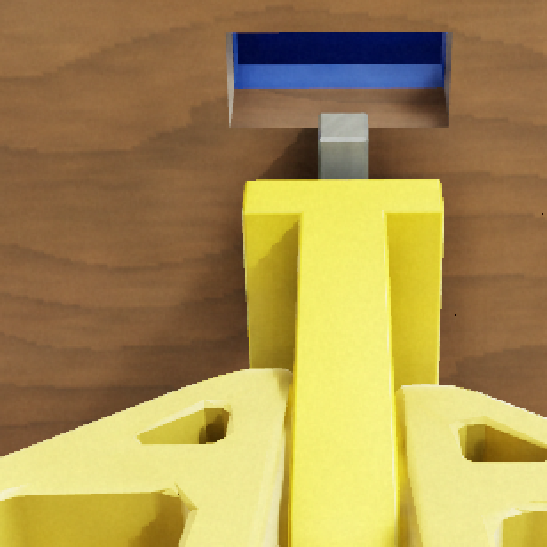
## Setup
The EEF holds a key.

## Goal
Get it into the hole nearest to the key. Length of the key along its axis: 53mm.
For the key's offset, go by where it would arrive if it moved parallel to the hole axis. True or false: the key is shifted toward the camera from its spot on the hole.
False
